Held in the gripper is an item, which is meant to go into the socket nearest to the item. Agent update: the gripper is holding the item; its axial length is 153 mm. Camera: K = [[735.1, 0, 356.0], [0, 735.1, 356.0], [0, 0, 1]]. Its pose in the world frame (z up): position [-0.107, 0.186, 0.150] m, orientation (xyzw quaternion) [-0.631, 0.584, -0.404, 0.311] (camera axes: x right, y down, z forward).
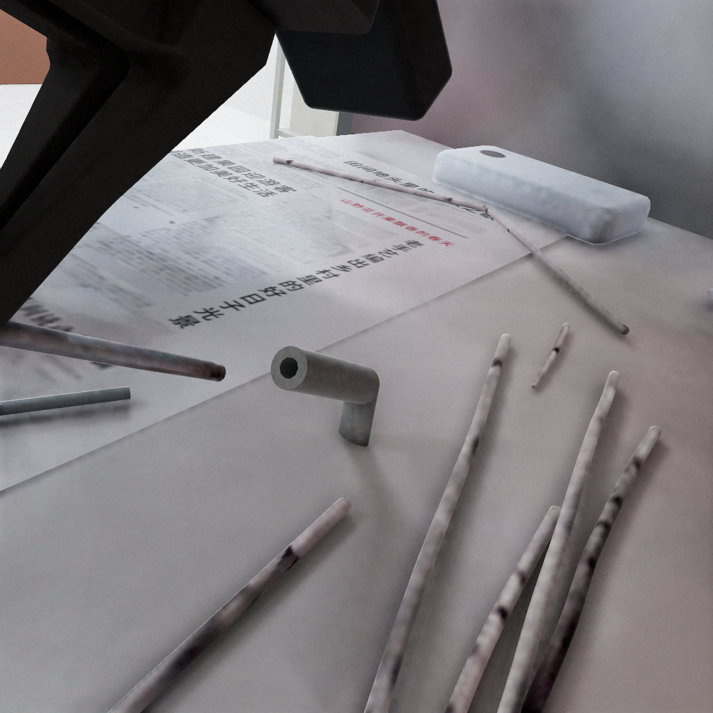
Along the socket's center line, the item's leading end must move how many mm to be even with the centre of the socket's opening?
25.2 mm
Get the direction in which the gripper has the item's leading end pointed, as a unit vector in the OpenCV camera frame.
[0.48, 0.14, 0.87]
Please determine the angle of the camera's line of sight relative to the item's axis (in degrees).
39.8
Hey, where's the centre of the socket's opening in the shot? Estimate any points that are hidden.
[288, 367]
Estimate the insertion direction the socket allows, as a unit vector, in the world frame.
[0.68, -0.57, -0.47]
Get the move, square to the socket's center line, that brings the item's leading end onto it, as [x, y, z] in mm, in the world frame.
[0.9, -3.2, 5.3]
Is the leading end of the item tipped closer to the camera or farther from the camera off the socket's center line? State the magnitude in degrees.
0.6° farther
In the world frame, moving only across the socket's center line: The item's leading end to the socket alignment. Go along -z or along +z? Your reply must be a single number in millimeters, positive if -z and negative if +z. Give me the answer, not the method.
-5.3
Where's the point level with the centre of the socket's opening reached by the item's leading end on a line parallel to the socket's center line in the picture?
[275, 383]
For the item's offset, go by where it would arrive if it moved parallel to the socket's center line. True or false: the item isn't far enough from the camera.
False
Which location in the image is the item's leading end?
[219, 372]
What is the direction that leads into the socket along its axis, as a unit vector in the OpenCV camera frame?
[0.49, 0.14, 0.86]
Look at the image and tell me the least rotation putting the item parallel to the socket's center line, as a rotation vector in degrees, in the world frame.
[0, 0, -1]
